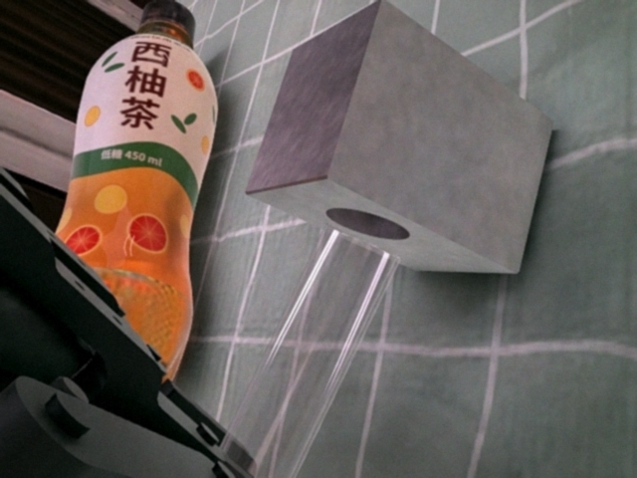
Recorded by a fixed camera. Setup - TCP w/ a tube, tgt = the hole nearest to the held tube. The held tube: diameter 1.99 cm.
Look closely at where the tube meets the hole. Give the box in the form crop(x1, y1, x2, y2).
crop(160, 108, 530, 478)
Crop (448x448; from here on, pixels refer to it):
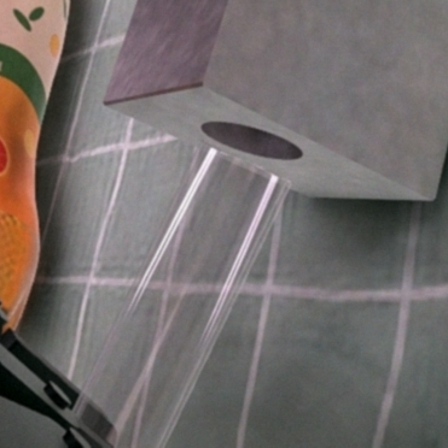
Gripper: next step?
Tilt the tube's back end 9° right and 14° to the near side, pivoting on its leading end. Move the tube 0.5 mm to the near side. Then guide it straight in.
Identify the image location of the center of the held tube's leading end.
(246, 160)
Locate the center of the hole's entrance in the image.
(251, 141)
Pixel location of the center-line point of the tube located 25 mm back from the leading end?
(192, 273)
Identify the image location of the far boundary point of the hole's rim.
(248, 153)
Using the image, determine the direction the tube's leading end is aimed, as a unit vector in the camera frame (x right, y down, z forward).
[0.43, -0.90, -0.05]
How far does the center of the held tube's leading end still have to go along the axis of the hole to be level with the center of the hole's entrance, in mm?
3.9 mm
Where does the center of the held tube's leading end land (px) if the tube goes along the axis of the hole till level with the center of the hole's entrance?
(251, 142)
